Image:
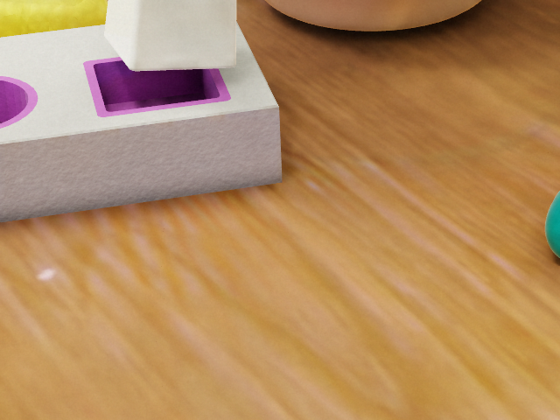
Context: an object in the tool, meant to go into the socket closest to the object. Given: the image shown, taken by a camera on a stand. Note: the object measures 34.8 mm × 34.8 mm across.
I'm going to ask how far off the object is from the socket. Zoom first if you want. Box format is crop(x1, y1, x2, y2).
crop(50, 0, 340, 290)
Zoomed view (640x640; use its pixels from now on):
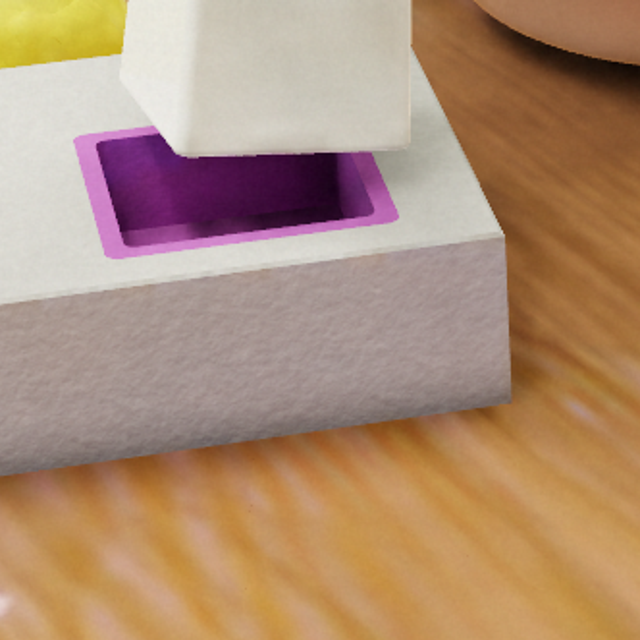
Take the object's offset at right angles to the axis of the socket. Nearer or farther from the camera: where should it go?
nearer
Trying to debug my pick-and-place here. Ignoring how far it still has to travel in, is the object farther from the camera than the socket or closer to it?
Farther
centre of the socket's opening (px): [232, 177]
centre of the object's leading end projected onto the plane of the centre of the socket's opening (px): [266, 163]
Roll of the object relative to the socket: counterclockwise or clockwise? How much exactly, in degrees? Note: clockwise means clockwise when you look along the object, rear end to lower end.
counterclockwise, 7 deg
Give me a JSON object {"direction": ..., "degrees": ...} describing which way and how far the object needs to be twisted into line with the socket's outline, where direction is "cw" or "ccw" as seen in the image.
{"direction": "cw", "degrees": 7}
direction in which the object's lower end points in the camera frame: [-0.09, 0.91, 0.40]
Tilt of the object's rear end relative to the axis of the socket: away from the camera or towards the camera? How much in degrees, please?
away, 6 deg
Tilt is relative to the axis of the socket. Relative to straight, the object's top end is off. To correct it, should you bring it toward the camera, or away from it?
toward
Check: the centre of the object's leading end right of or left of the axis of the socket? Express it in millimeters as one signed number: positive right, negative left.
5.1
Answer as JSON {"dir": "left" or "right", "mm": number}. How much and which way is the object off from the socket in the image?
{"dir": "right", "mm": 5.1}
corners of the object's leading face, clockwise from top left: [116, 81], [341, 75], [412, 151], [176, 159]
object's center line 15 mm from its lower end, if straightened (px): [254, 20]
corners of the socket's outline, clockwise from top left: [94, 141], [332, 111], [377, 215], [124, 248]
